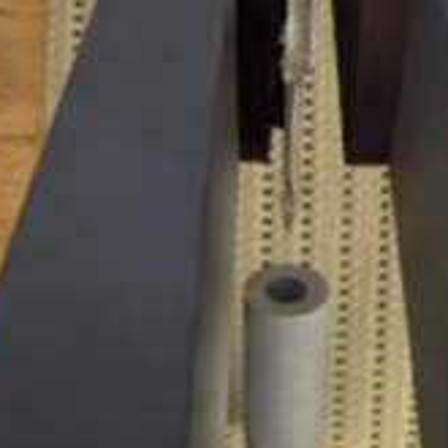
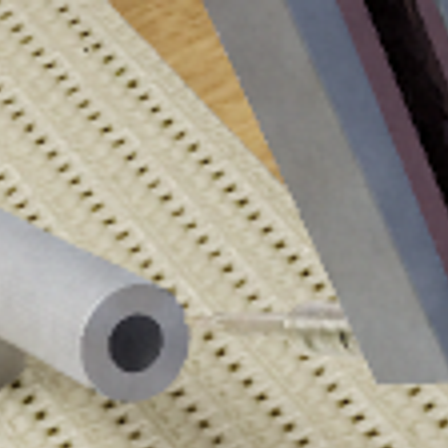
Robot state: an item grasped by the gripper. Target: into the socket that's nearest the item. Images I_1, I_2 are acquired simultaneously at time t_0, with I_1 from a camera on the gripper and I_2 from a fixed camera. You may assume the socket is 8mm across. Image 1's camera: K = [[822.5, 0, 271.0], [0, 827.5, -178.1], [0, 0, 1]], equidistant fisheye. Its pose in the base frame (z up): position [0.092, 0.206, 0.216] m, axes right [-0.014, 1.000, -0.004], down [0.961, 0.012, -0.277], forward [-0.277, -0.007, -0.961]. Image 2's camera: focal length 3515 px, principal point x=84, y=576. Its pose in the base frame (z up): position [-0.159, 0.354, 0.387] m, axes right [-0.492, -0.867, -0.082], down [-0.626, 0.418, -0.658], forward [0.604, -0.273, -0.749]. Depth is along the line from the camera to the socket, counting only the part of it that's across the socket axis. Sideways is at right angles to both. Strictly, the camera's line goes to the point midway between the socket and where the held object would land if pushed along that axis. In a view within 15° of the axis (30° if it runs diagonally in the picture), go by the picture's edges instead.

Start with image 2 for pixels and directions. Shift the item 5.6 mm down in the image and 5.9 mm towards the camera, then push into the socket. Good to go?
Not yet. That move goes the wrong way. Tilt the item's rear end 8 deg down in the image and 9 deg away from the camera, pivoting on its leading end. Move the item 5.6 mm down in the image and 5.9 mm away from the camera. Then push it straight in.
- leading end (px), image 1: x=287, y=234
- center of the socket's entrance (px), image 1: x=286, y=289
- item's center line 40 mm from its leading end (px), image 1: x=293, y=52
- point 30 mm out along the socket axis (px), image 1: x=289, y=162
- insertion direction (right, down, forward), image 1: [-0.01, 0.99, 0.17]
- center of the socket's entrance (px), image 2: x=135, y=343
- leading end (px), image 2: x=186, y=320
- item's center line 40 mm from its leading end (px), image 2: x=313, y=327
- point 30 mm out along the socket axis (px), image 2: x=236, y=396
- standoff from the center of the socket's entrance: 20.3 mm
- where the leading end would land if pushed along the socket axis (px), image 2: x=119, y=287
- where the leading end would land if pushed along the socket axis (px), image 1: x=285, y=318
